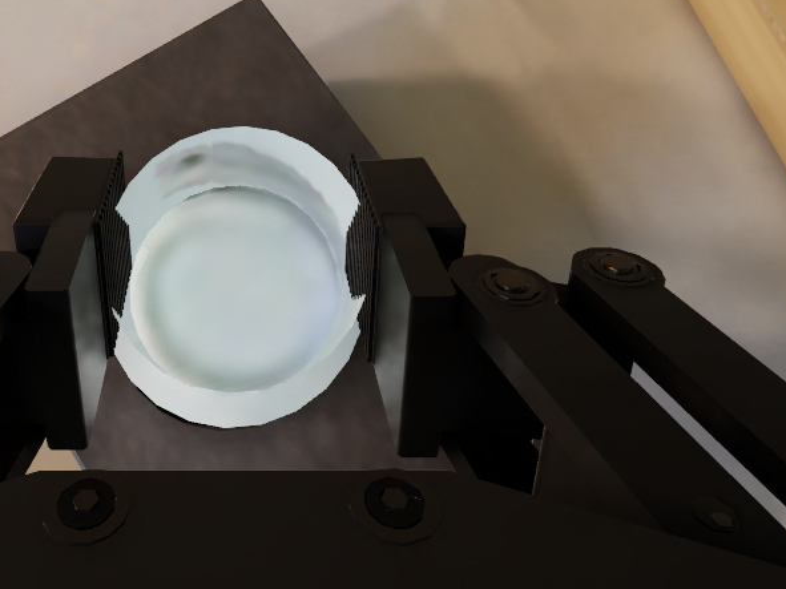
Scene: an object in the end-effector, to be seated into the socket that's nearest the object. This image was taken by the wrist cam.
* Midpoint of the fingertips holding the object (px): (236,202)

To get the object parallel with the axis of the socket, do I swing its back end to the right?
Yes

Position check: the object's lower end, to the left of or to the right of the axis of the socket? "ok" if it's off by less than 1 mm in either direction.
ok
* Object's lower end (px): (232,304)

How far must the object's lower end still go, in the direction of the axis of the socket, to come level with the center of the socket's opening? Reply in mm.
Unclear from nearly end-on: about 0 to 6 mm. A side view would help.
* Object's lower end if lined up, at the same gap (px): (230,304)
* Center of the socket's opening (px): (228,306)
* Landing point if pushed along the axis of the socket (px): (230,305)
